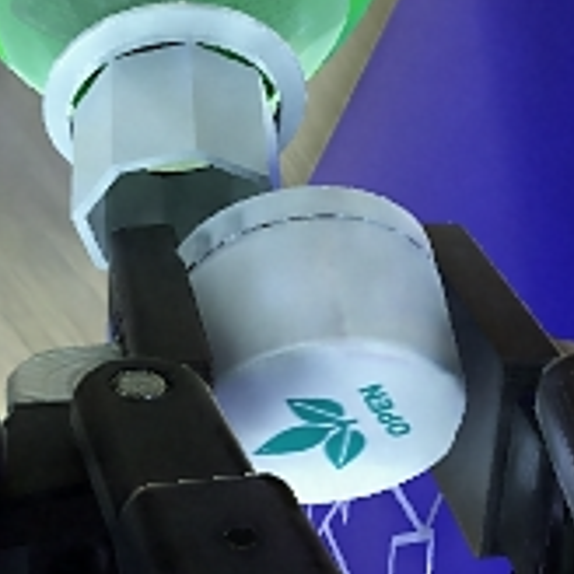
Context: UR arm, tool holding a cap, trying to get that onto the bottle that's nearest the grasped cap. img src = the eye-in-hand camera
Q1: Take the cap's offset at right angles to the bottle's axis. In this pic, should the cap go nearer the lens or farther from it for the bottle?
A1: Nearer

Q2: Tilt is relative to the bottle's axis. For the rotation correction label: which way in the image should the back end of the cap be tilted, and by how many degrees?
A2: Left, 3°

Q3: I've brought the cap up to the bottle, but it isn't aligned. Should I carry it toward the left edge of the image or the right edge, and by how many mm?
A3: The left edge, 12.6 mm

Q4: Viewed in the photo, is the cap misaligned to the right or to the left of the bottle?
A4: Right
